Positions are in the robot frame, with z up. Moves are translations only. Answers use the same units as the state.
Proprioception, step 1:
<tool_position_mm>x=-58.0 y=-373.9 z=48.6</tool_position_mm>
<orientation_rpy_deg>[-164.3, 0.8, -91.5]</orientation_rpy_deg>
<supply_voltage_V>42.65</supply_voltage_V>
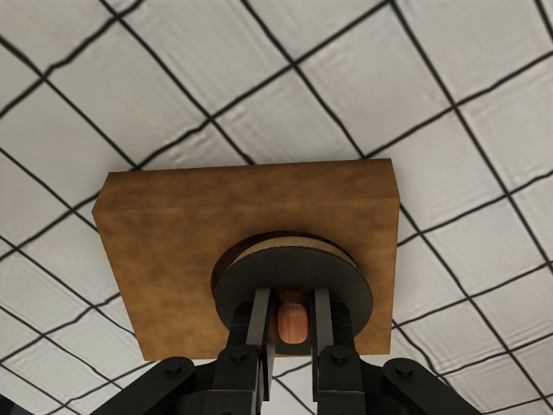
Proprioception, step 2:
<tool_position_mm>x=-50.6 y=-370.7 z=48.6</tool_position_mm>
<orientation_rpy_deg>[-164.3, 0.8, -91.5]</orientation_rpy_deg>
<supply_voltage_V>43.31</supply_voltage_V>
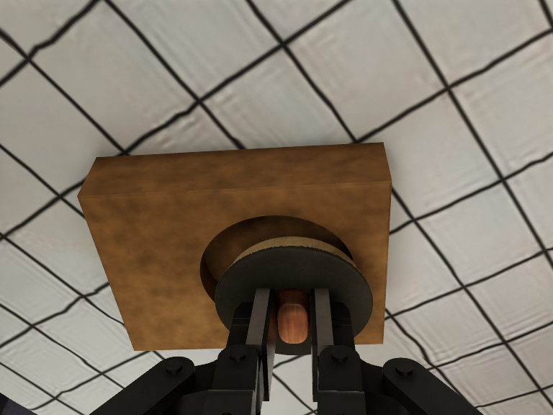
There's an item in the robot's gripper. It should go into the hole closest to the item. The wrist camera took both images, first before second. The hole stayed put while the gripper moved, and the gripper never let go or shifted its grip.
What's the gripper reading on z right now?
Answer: 48.6 mm
